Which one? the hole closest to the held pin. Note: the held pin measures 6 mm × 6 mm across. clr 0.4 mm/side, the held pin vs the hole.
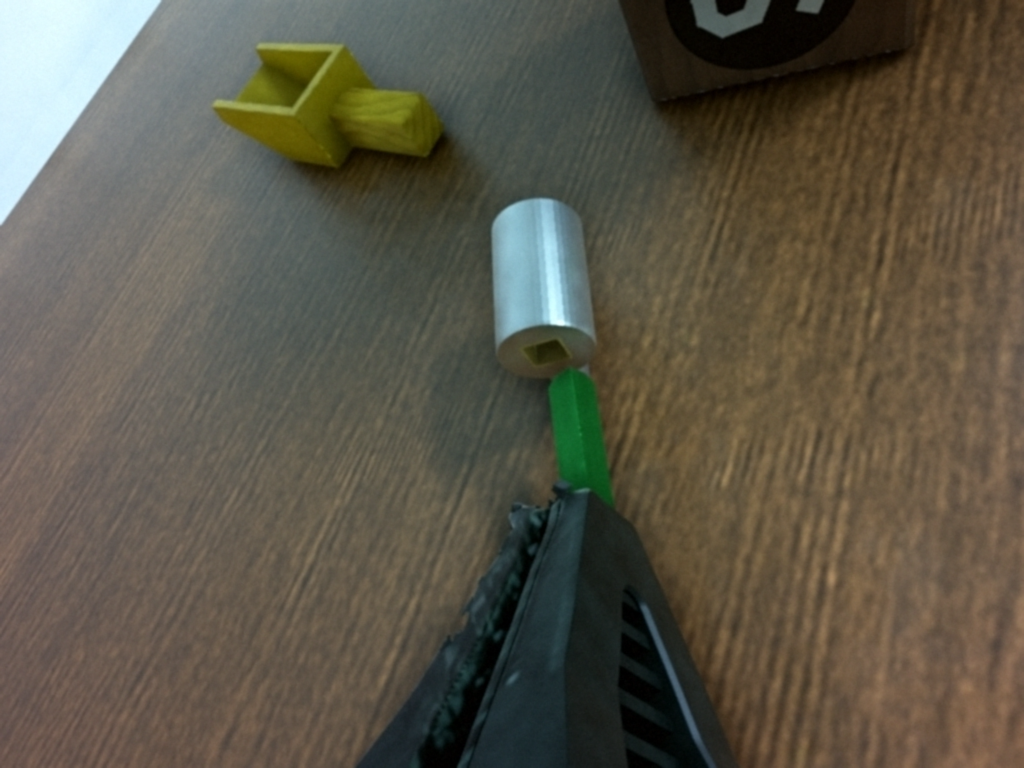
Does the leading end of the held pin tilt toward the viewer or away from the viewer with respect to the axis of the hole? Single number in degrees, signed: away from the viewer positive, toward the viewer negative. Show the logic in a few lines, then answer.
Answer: If it were straight, the held pin would be seen about 59° from end-on
It's seen about 60° from end-on
Its tail end leans 60 - 59 = 1° away from the viewer, so its leading end points toward the viewer
Final answer: -1

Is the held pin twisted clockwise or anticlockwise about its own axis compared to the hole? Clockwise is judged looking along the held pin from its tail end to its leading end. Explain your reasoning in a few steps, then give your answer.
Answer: Across its leading end, its midline runs from x=559, y=380 to x=579, y=367
Matched to the hole, that would run from x=556, y=377 to x=583, y=369
So it's rolled about 27° anticlockwise
Final answer: Anticlockwise

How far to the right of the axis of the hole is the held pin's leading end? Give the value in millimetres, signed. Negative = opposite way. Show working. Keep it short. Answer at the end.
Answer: Leading end at x=569, y=373, hole at x=546, y=352
Gap along the axis ≈ 5.0 mm
Pushed straight in, it lands at x=567, y=350
Its miss has a component of 21.1 px to the right
Scale that way ≈ 5.53 px/mm
Offset = 21.1 / 5.53 = 3.8 mm
Final answer: 3.8

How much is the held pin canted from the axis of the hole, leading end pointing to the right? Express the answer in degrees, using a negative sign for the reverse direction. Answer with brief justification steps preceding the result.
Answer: Leading end at x=569, y=373
20 mm back along its center line: x=584, y=478
If it were straight, that would be at x=579, y=478
The difference has a component of 4.9 px to the right
At about 6.16 px/mm, that's 4.9 / 6.16 = 0.8 mm
Its tail end leans asin(0.8 / 20) = 2° that way, so its leading end points to the left
Final answer: -2

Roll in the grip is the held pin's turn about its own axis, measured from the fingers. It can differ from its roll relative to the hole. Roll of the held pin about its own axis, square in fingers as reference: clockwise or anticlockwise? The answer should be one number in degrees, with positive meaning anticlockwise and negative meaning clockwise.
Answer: 12

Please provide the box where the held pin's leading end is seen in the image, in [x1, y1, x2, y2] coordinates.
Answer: [549, 363, 589, 383]

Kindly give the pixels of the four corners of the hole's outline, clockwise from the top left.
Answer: x=521, y=348, x=557, y=338, x=570, y=357, x=536, y=366

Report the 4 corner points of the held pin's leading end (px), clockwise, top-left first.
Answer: x=549, y=376, x=568, y=363, x=589, y=371, x=570, y=383

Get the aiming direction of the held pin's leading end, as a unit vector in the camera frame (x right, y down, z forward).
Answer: [-0.08, -0.86, 0.50]

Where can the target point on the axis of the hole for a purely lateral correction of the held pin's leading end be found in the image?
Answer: x=548, y=376

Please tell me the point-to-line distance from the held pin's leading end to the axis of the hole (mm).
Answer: 3.8
